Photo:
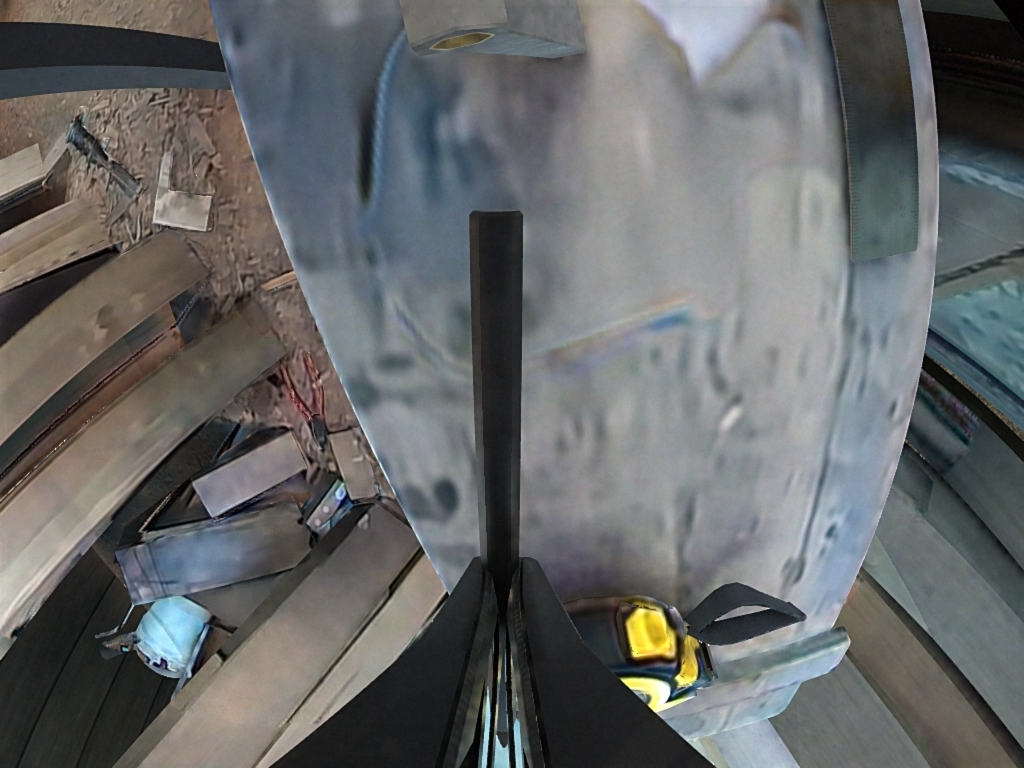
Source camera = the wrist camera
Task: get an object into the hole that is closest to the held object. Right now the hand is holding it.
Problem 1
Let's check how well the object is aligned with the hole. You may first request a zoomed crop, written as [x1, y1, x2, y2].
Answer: [310, 0, 750, 440]
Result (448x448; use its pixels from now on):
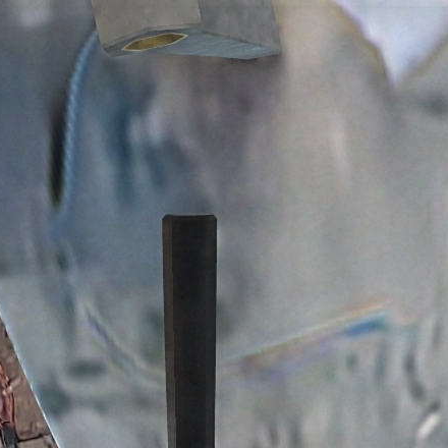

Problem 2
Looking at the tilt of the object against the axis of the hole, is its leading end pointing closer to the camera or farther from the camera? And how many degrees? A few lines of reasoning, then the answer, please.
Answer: If it were straight, the object would be seen about 99° from end-on
It's seen about 93° from end-on
Its back end leans 99 - 93 = 6° closer to the camera, so its leading end points farther from the camera
So: 6 deg farther

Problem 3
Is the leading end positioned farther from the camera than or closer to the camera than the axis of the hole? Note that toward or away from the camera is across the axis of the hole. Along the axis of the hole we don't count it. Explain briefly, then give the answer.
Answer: Leading end at (189,214), hole at (154,42)
Gap along the axis ≈ 25.1 mm
Pushed straight in, it lands at (151,35)
Its miss has a component of 7.4 px closer to the camera
Scale that way ≈ 1.47 px/mm
Offset = 7.4 / 1.47 = 5.0 mm
So: Closer

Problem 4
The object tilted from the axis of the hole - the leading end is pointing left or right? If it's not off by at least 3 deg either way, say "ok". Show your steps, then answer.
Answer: Leading end at (189,214)
30 mm back along its center line: (191,415)
If it were straight, that would be at (227,402)
The difference has a component of 37.6 px left
At about 6.42 px/mm, that's 37.6 / 6.42 = 5.9 mm
Its back end leans asin(5.9 / 30) = 11° that way, so its leading end points right
So: Right

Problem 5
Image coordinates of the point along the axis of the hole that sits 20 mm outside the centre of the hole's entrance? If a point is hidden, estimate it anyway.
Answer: (183,175)

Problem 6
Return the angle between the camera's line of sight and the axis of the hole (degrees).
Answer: 78

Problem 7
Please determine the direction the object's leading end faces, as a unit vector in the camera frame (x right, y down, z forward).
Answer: [0.00, -0.91, -0.41]

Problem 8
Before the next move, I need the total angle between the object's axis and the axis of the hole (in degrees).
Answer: 12
